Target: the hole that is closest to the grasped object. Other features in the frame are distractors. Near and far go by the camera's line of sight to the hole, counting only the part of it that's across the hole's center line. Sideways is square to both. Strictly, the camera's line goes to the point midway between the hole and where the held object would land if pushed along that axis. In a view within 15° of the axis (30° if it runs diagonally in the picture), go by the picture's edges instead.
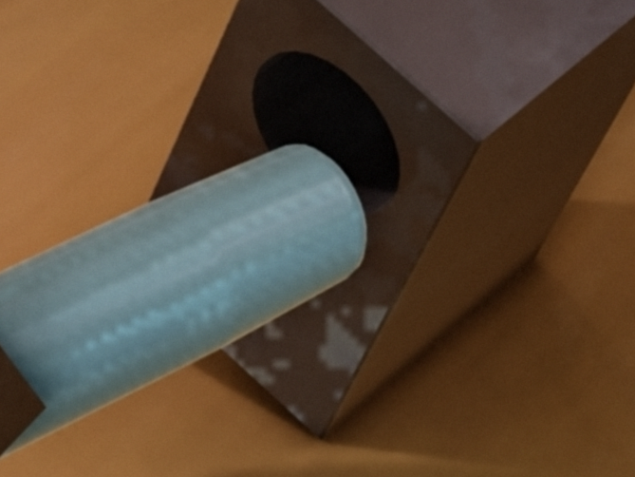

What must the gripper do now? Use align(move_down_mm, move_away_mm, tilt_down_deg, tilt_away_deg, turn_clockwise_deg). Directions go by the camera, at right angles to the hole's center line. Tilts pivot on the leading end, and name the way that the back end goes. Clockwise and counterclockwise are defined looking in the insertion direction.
align(-8.0, 12.3, 11, -5, 0)
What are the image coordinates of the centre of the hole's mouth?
[325, 134]
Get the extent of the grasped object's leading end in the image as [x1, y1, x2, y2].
[287, 141, 374, 268]
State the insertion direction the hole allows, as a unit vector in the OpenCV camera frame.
[0.65, -0.49, 0.59]
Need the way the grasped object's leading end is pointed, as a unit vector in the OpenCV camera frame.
[0.79, -0.36, 0.50]
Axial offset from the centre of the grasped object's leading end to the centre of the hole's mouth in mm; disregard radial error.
16 mm
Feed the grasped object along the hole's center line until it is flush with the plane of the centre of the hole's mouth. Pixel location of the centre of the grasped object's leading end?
[403, 145]
